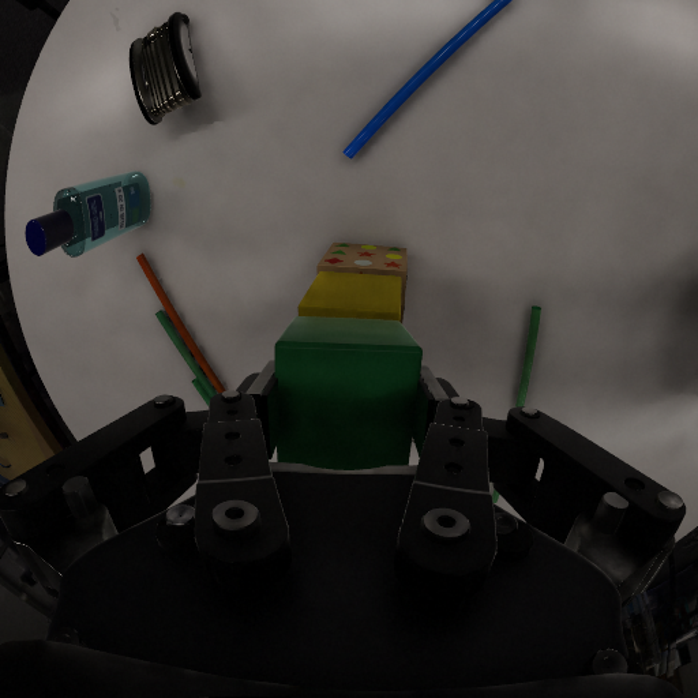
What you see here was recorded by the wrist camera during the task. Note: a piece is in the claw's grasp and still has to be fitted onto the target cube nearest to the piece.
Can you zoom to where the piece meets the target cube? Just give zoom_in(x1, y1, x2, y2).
zoom_in(210, 270, 450, 510)
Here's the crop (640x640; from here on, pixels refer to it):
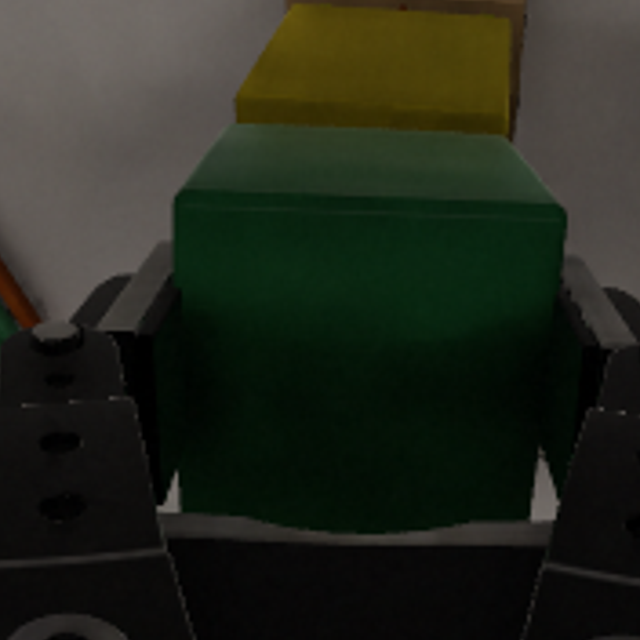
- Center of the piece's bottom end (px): (359, 263)
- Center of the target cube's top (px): (365, 223)
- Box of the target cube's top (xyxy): [231, 93, 509, 338]
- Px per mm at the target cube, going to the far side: 4.4
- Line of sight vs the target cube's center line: 33.3°
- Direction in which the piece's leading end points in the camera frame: [-0.02, -0.26, 0.97]
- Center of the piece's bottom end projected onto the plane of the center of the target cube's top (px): (370, 224)

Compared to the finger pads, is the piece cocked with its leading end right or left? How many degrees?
Left, 1.6°

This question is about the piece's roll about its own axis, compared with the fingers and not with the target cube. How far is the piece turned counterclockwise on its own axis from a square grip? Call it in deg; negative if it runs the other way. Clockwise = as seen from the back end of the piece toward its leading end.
-1.5

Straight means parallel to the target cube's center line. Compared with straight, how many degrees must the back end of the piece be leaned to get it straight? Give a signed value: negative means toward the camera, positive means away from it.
+18.4°

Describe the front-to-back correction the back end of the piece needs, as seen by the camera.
Leaning away from the camera

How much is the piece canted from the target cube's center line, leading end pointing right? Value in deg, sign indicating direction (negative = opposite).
-5.1

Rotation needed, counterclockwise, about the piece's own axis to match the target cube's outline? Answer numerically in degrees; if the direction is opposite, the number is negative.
+0.8

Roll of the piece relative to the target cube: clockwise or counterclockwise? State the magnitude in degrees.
Clockwise, 0.8°
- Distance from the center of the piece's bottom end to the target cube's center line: 0.8 mm
